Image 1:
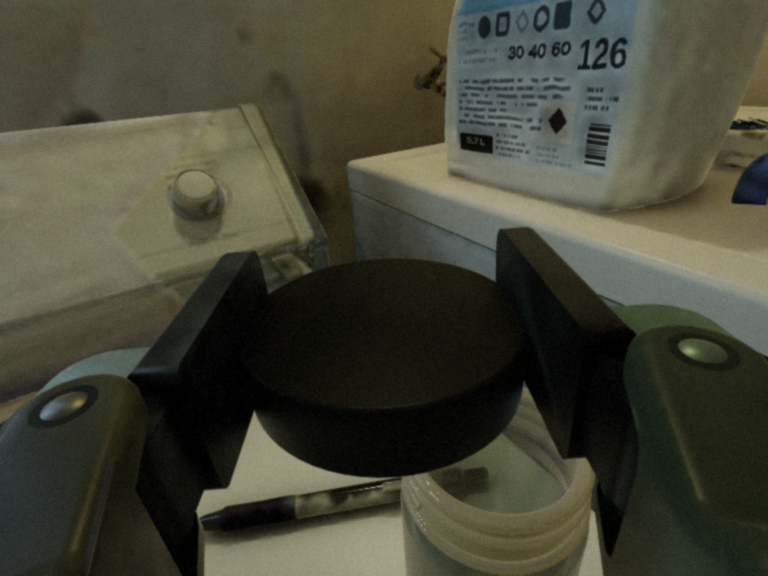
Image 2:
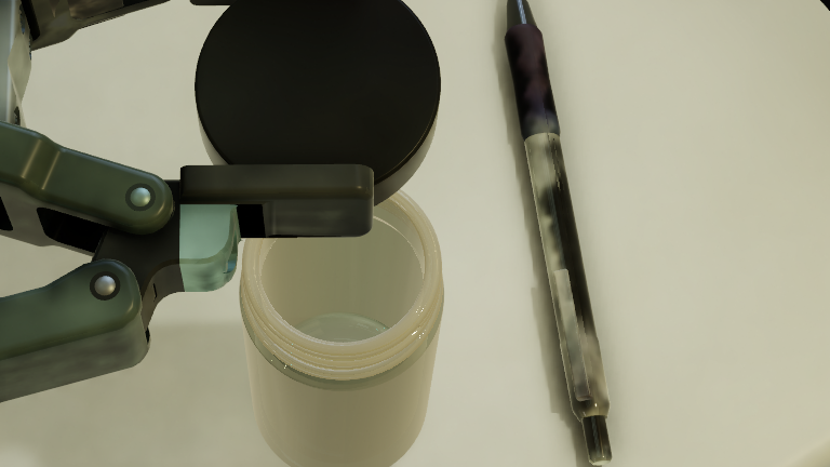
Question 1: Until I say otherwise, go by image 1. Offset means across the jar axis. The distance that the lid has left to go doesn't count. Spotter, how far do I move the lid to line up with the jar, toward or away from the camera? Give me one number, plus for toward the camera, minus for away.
-8.5 mm
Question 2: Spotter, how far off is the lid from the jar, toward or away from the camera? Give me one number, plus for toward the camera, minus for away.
+8.5 mm
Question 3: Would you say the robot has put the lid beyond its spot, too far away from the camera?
No
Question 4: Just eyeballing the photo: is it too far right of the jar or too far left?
It's too far left.
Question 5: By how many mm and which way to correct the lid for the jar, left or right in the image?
23.2 mm right
